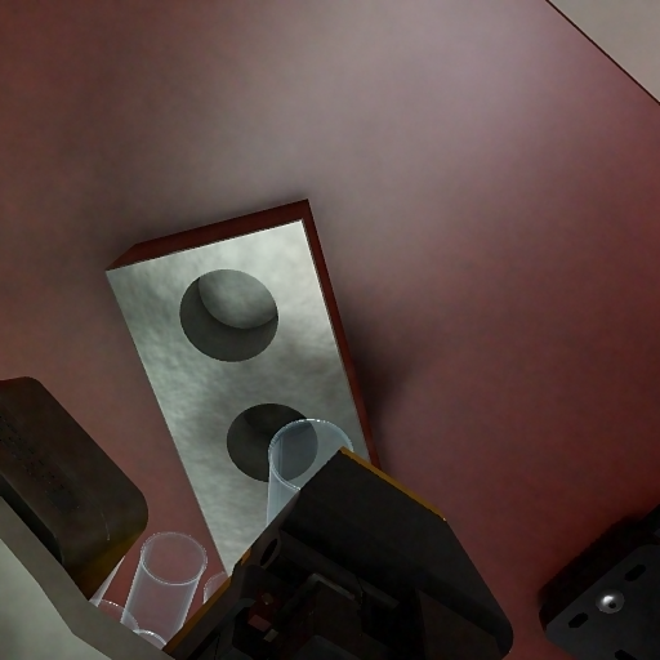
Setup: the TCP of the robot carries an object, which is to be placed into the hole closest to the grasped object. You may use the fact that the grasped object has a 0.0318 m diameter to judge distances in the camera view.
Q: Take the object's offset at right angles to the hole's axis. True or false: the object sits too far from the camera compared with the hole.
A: True

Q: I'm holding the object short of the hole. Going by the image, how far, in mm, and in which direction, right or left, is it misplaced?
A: 15.0 mm, right

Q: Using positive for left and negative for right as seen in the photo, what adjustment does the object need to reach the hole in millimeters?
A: +15.0 mm
